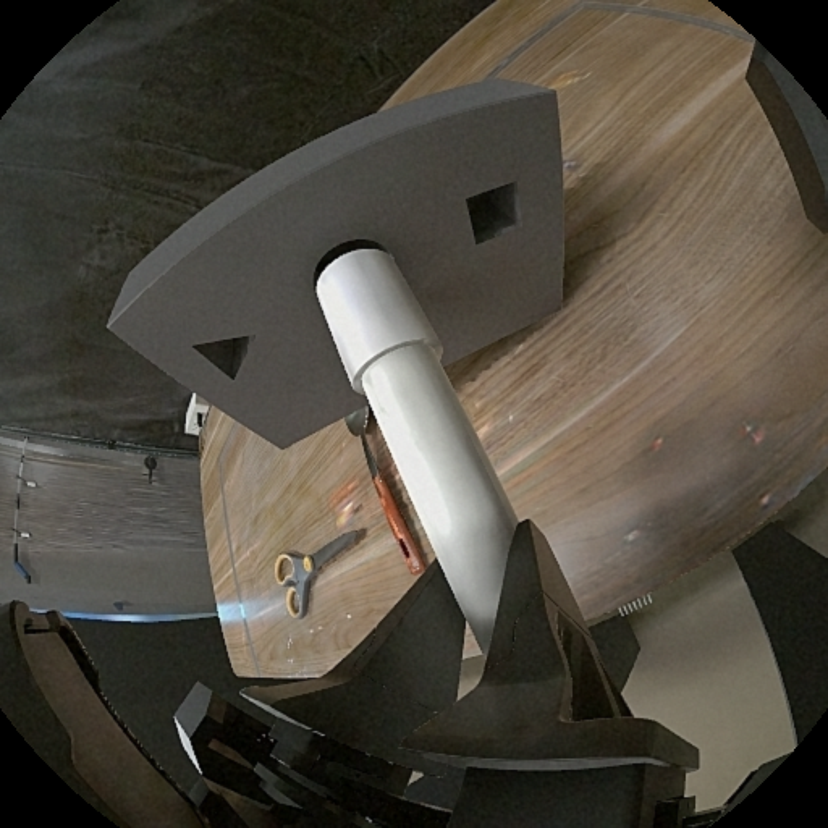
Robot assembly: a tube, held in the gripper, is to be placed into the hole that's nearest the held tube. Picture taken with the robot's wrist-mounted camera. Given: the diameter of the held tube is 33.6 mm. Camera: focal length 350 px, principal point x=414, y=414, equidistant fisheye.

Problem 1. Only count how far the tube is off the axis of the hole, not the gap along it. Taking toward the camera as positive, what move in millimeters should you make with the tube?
-2.3 mm

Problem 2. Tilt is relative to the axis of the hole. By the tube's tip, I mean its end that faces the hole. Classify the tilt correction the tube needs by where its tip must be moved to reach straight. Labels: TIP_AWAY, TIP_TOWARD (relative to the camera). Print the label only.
TIP_AWAY

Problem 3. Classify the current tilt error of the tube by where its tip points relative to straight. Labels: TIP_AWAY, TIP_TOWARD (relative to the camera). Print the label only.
TIP_TOWARD
